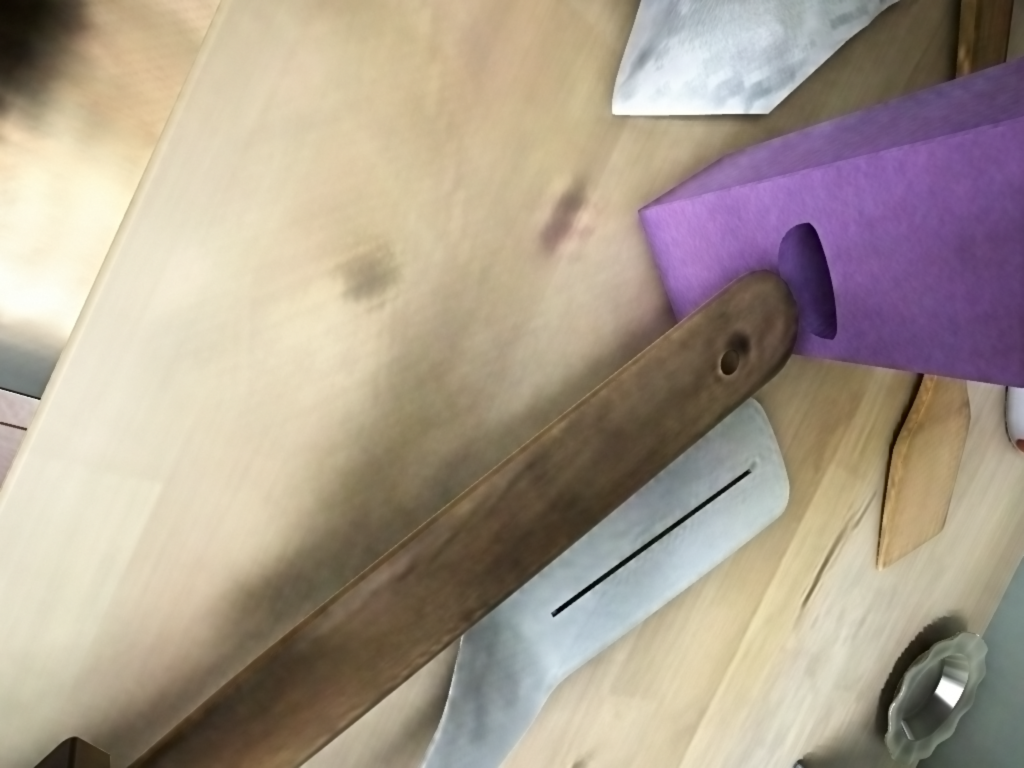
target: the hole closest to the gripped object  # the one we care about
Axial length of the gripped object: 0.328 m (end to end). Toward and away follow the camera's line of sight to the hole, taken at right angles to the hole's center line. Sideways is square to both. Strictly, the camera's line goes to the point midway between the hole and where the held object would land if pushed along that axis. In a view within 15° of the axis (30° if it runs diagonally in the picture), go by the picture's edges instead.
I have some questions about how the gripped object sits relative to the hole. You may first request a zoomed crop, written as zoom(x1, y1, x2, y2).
zoom(450, 160, 1000, 710)
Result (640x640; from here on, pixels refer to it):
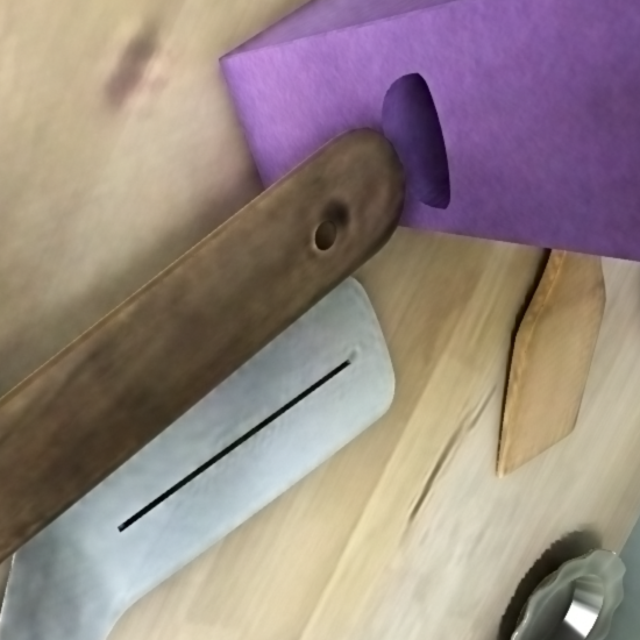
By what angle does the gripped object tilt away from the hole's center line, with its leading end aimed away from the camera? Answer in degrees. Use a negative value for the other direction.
1.1
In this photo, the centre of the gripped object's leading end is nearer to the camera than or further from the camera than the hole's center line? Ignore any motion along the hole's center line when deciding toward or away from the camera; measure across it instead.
Further
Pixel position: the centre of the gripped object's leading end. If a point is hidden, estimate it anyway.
(381, 169)
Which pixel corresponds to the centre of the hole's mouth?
(414, 144)
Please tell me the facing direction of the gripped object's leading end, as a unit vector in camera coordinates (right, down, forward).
[0.79, -0.56, 0.24]
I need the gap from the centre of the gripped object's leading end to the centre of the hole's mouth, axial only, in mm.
0.9 mm
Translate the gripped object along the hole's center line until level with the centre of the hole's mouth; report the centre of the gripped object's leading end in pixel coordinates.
(384, 167)
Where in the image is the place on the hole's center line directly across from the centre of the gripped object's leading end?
(410, 147)
